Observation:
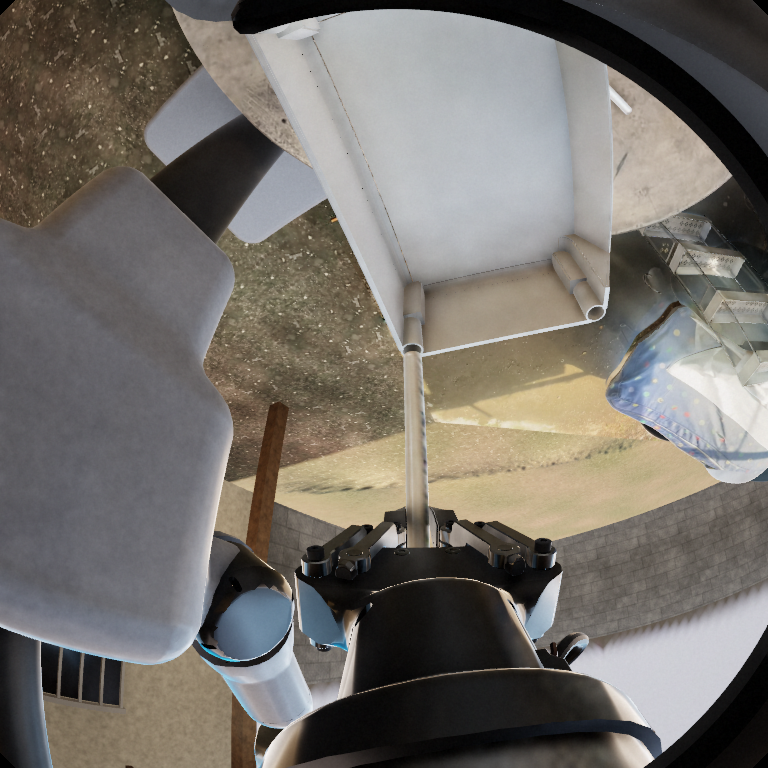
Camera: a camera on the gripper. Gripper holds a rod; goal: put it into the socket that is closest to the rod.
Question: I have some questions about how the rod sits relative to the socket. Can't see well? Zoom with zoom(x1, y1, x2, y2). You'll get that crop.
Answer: zoom(360, 320, 460, 420)
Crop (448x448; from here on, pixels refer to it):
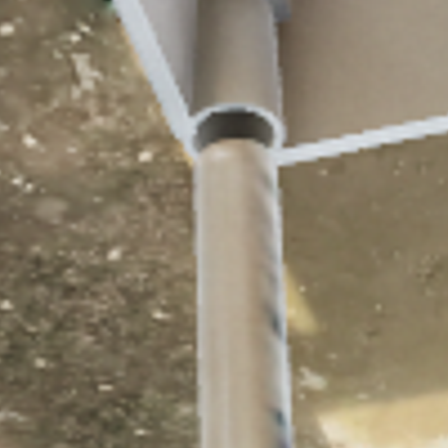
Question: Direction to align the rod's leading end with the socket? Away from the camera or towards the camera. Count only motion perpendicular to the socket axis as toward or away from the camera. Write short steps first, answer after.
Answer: Leading end at (235, 163), socket at (233, 138)
Gap along the axis ≈ 9.5 mm
Pushed straight in, it lands at (233, 123)
Its miss has a component of 14.5 px towards the camera
Scale that way ≈ 3.79 px/mm
Offset = 14.5 / 3.79 = 3.8 mm
Final answer: away
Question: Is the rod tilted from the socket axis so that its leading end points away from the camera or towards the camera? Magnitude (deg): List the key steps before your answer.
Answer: If it were straight, the rod would be seen about 49° from end-on
It's seen about 52° from end-on
Its rear end leans 52 - 49 = 3° away from the camera, so its leading end points towards the camera
Final answer: 3 deg towards
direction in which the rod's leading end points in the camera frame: [0.01, -0.83, 0.55]
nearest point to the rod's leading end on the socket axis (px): (235, 178)
